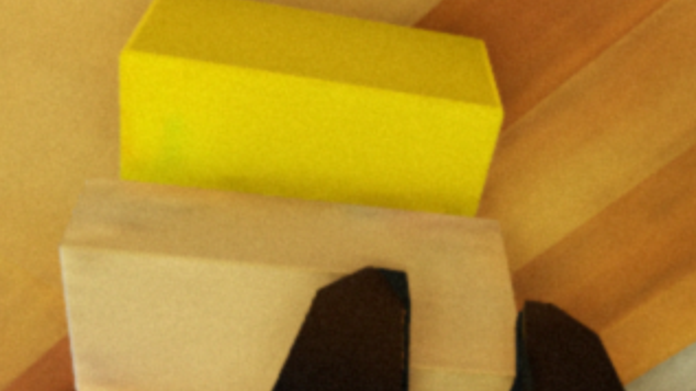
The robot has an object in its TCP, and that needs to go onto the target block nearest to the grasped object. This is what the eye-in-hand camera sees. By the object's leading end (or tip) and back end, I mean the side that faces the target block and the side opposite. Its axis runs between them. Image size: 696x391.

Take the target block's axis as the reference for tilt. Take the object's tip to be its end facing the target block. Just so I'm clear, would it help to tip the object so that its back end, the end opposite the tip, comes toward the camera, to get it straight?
Yes

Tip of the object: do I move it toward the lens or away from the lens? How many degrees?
Away from the lens, 4.8°

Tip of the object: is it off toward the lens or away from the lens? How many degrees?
Toward the lens, 4.8°

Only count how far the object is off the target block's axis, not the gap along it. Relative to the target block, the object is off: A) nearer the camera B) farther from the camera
B

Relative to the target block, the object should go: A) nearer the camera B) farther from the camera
A
